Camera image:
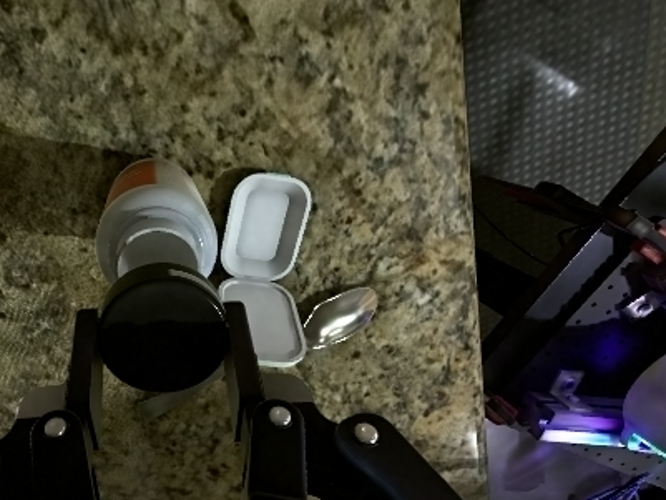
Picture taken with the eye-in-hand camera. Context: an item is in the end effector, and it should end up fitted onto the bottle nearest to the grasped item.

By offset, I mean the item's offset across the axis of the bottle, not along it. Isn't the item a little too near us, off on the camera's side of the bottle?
No
